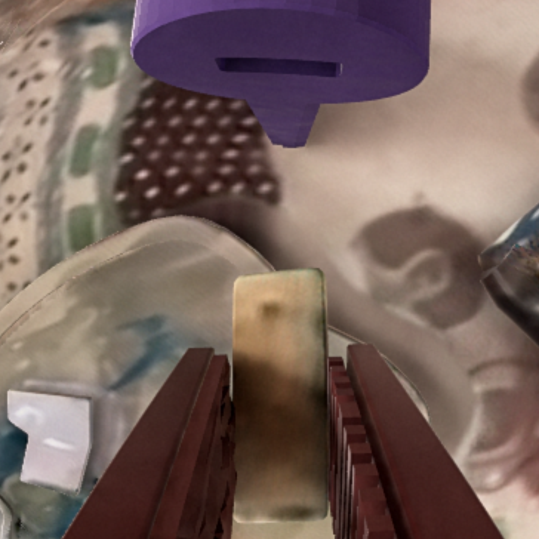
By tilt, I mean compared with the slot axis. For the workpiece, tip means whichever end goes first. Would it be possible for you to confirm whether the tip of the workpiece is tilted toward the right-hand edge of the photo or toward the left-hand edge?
It is tilted toward the left-hand edge.

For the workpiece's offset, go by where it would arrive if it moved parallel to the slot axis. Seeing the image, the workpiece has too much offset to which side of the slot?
The right

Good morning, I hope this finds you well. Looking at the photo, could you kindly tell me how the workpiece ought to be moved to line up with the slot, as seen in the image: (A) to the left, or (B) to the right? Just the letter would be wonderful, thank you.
A

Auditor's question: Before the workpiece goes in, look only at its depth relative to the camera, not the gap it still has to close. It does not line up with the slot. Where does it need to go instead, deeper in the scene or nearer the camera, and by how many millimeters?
Nearer the camera, 9.0 mm

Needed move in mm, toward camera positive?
9.0 mm

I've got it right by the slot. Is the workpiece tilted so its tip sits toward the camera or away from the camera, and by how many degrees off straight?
Tip away from the camera, 7.0°

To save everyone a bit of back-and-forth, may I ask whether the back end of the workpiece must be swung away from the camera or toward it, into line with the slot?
Away
